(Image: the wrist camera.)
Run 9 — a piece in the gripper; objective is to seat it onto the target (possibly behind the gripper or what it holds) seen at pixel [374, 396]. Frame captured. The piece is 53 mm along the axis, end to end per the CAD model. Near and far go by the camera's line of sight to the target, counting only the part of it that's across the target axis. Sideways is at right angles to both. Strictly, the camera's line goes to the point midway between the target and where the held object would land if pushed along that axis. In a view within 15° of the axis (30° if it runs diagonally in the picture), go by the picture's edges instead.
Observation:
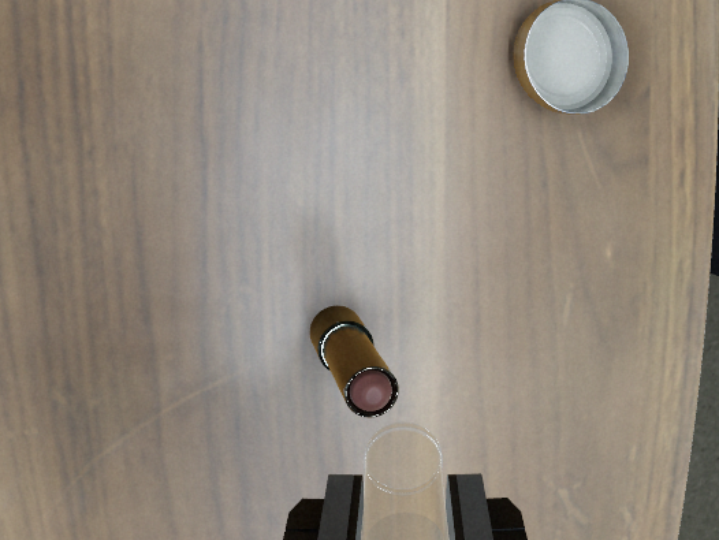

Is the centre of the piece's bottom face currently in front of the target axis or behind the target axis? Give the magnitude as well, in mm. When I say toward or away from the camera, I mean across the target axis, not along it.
behind, 3 mm

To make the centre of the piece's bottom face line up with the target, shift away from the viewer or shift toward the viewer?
toward

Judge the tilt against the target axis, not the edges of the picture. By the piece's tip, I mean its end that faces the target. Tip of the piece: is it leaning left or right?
Right.

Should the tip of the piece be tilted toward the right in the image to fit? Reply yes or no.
no

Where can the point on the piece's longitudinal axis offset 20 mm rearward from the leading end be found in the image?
(403, 497)

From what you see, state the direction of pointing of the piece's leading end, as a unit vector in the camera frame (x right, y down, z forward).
[0.04, -0.14, 0.99]

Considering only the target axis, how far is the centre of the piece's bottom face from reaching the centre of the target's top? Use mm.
32 mm

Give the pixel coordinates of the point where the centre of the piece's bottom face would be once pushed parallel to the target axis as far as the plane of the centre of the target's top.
(374, 406)
